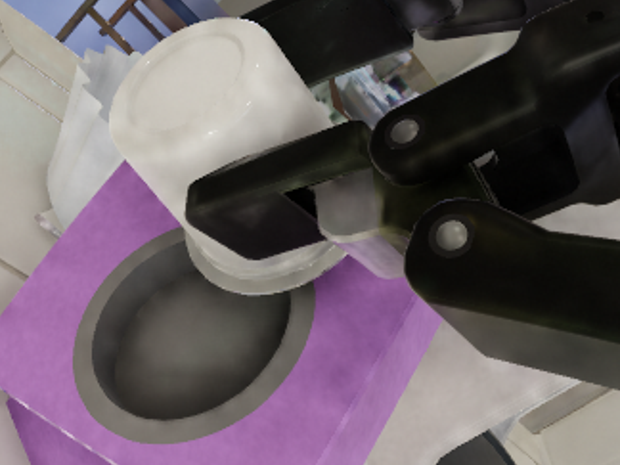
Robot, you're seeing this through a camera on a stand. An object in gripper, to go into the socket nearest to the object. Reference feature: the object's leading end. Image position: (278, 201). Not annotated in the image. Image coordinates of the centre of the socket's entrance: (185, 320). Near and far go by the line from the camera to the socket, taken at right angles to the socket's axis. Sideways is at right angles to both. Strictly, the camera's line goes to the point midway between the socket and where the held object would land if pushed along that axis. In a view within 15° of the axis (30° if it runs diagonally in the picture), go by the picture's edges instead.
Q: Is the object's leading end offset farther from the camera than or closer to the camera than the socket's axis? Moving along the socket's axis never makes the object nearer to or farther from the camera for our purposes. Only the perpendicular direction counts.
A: farther

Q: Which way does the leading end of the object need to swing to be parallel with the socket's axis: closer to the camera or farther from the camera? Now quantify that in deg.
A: 5 deg closer

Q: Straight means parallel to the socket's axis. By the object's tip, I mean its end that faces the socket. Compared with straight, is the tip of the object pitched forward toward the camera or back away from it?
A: The tip is pitched back away from the camera.

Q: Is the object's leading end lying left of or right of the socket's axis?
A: right

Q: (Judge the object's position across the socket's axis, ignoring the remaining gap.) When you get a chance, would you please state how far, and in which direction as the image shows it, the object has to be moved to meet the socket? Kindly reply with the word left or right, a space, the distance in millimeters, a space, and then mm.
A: left 32.4 mm

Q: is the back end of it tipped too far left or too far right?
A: left
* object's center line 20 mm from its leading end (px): (241, 152)
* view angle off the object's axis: 41 deg
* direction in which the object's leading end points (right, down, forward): [0.35, 0.29, 0.89]
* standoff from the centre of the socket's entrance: 5.8 mm
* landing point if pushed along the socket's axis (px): (285, 217)
